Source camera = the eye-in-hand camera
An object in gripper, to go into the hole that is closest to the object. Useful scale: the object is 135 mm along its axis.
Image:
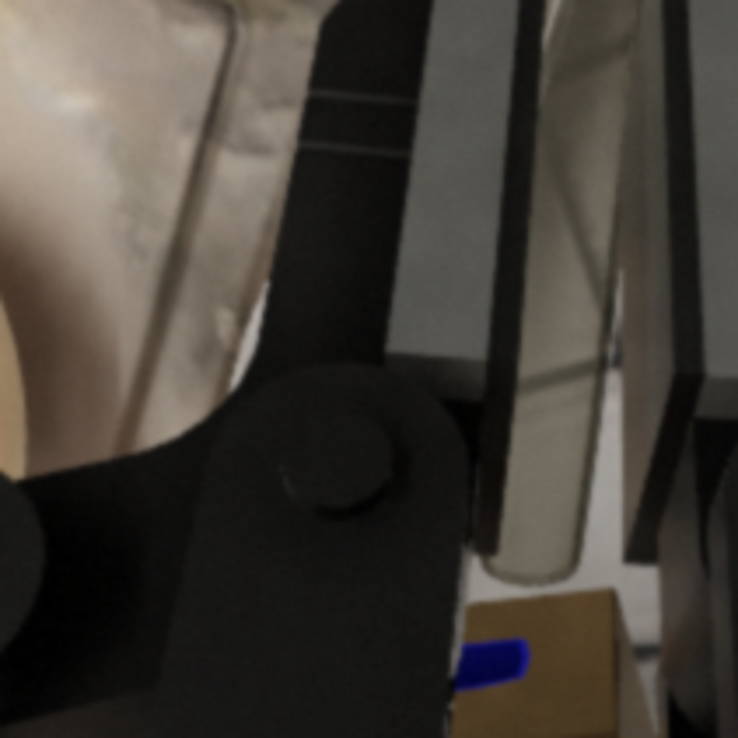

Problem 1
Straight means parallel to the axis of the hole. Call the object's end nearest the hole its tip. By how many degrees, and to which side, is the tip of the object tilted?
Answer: 13° to the left
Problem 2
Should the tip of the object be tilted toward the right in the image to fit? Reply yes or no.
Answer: yes
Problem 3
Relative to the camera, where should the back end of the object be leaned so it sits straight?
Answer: Away from the camera
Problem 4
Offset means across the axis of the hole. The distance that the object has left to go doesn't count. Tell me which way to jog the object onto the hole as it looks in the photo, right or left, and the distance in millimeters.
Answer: Left, 9.6 millimeters
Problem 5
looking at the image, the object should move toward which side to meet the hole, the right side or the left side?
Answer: the left side
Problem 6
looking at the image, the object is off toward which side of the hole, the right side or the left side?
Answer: the right side
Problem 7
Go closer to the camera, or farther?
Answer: Closer.
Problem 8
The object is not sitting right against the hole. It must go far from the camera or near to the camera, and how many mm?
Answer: Near to the camera, by 5.5 mm.
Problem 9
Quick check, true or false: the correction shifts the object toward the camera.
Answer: True
